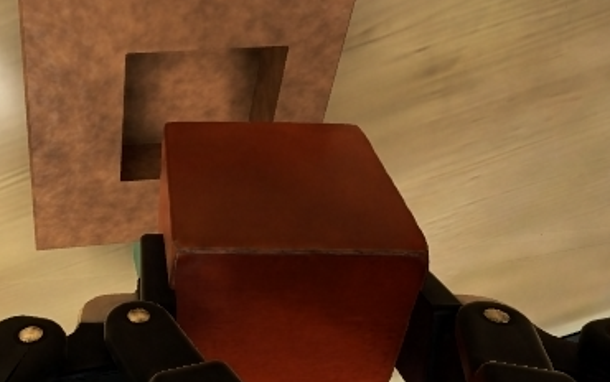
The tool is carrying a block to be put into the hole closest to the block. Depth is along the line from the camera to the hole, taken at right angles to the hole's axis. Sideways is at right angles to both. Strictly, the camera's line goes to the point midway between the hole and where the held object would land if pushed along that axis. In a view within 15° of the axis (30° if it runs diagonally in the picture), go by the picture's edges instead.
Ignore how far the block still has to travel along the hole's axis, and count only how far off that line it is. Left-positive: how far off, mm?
-4.0 mm
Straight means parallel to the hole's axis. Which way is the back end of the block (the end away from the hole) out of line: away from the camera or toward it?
Toward it
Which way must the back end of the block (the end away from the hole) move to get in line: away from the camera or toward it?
Away from the camera
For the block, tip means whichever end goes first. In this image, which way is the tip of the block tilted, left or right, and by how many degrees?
Right, 6 degrees
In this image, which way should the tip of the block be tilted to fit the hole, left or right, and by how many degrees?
Left, 6 degrees
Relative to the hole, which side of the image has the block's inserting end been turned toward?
Right
